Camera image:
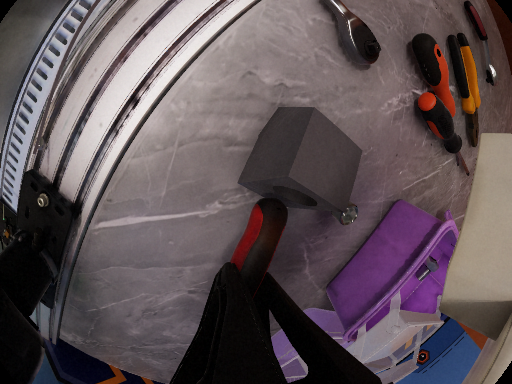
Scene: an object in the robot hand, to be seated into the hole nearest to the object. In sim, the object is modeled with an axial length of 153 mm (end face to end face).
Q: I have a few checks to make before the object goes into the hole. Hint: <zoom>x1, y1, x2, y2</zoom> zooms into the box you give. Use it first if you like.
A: <zoom>200, 140, 360, 300</zoom>
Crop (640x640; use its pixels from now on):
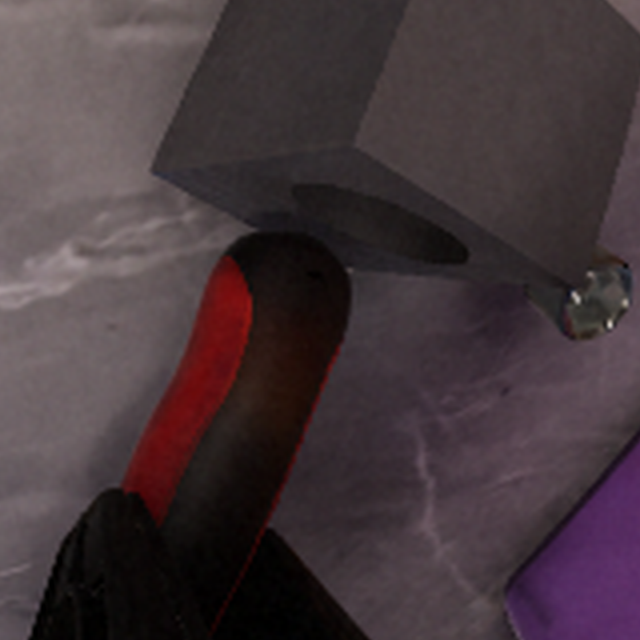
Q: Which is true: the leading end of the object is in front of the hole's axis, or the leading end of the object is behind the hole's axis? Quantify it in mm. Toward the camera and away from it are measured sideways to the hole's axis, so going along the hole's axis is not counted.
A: 7.3 mm behind
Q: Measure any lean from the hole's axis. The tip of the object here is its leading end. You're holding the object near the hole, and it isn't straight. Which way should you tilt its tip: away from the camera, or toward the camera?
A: toward
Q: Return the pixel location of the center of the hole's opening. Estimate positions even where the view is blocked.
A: [379, 226]
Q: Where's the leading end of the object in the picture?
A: [303, 240]
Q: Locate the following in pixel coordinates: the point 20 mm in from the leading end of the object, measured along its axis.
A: [248, 375]
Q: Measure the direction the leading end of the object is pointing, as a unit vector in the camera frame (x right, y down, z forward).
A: [0.38, -0.89, 0.25]
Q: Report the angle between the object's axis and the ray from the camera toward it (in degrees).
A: 76
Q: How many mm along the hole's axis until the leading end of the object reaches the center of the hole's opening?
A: 4.0 mm
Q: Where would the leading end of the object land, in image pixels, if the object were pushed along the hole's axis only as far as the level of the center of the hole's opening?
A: [314, 213]
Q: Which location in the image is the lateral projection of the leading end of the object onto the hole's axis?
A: [368, 254]
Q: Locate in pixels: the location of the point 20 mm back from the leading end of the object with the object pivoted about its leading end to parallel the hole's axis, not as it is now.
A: [246, 375]
